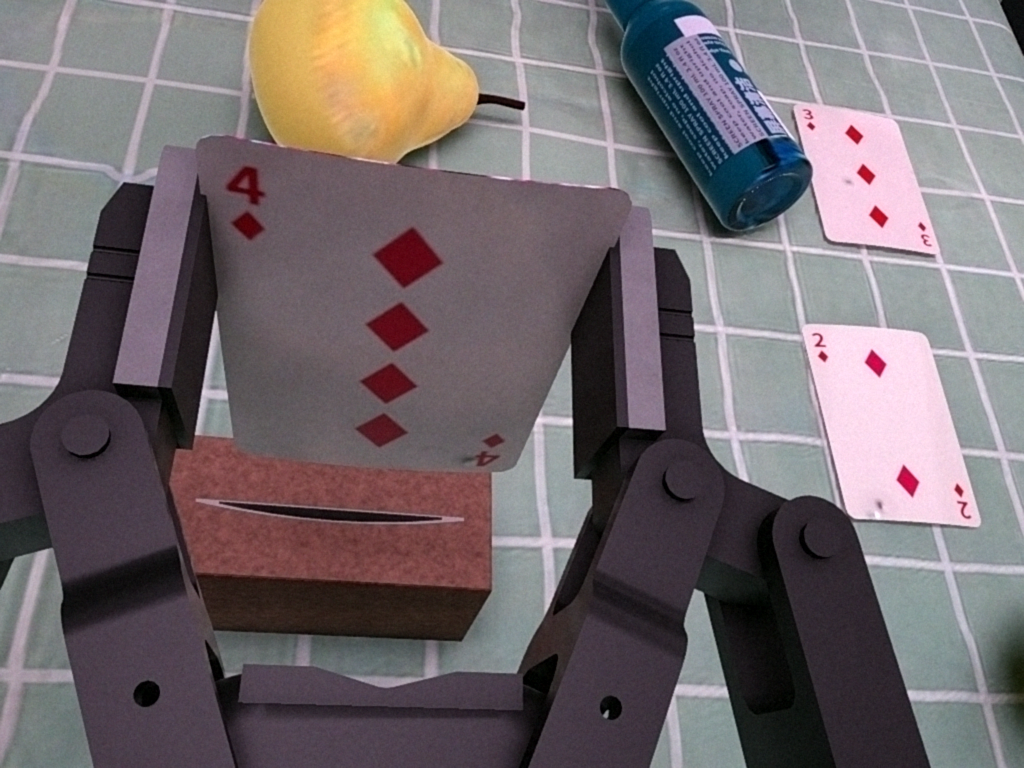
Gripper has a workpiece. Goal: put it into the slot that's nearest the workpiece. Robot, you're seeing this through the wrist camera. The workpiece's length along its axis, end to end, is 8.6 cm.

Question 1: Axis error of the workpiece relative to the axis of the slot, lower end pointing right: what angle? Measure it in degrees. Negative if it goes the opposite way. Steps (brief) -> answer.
Lower end at (377, 464)
50 mm back along its center line: (399, 327)
If it were straight, that would be at (404, 328)
The difference has a component of 6.0 px left
At about 6.33 px/mm, that's 6.0 / 6.33 = 0.9 mm
Its top leans asin(0.9 / 50) = 1° that way, so its lower end points right
Answer: 1
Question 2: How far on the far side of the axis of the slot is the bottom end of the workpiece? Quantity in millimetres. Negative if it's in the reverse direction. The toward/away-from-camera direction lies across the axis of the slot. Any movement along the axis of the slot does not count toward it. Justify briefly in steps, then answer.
Lower end at (377, 464), slot at (332, 515)
Gap along the axis ≈ 58.0 mm
Pushed straight in, it lands at (357, 562)
Its miss has a component of 44.2 px toward the camera
Scale that way ≈ 3.64 px/mm
Offset = 44.2 / 3.64 = 12.1 mm
Answer: -12.1
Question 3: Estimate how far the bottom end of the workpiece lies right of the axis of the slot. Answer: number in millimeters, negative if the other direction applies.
8.3
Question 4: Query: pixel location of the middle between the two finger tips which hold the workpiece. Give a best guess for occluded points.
(410, 227)
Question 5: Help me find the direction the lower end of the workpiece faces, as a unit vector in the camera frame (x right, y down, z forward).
[-0.19, 0.51, 0.84]
